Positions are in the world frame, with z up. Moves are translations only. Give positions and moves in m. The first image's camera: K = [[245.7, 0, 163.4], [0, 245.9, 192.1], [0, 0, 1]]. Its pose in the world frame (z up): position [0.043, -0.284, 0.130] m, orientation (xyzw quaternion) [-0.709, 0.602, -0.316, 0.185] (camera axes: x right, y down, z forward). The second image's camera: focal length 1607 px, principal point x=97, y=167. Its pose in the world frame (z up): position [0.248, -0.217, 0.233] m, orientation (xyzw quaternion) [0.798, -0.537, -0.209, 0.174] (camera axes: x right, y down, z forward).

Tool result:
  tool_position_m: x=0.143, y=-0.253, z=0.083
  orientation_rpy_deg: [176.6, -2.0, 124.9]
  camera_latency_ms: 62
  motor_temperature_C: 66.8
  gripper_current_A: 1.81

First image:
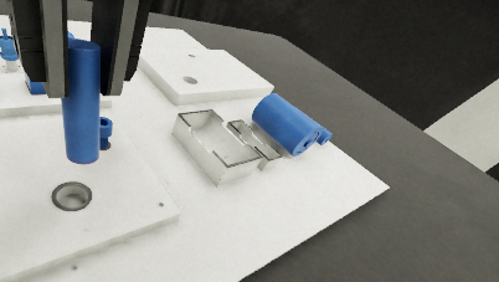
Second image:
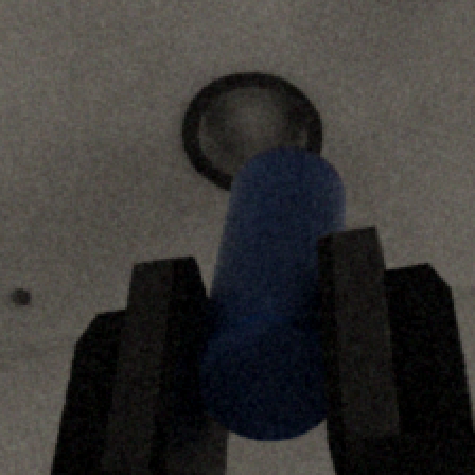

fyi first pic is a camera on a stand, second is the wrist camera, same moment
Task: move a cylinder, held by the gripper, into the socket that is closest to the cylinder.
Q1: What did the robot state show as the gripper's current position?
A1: x=0.143, y=-0.253, z=0.083
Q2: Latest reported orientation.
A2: [176.6, -2.0, 124.9]
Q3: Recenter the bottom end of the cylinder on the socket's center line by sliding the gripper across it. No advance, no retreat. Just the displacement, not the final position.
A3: x=-0.007, y=0.004, z=0.000
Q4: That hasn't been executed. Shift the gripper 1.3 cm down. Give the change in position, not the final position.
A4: x=0.000, y=0.000, z=-0.013
